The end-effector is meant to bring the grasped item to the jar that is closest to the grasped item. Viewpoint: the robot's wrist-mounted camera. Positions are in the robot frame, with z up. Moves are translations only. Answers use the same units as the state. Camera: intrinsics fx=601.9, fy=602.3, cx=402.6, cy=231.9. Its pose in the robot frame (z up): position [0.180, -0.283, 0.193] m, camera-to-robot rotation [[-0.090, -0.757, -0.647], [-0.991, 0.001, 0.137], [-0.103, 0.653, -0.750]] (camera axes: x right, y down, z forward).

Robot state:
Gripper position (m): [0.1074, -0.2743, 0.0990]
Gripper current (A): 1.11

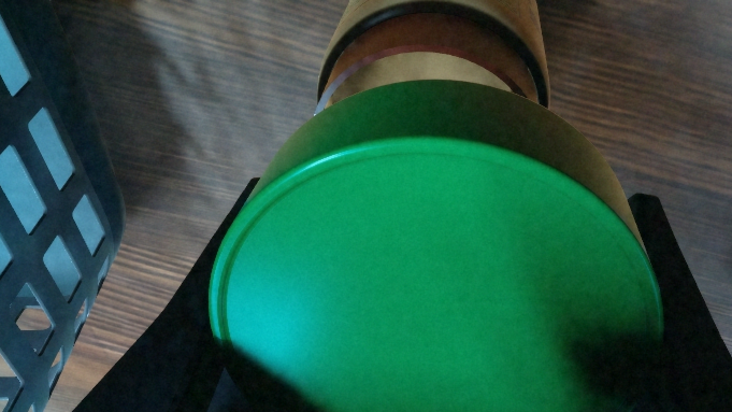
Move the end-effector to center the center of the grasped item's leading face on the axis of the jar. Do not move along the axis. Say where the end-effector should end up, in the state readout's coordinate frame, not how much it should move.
[0.0949, -0.2673, 0.0990]
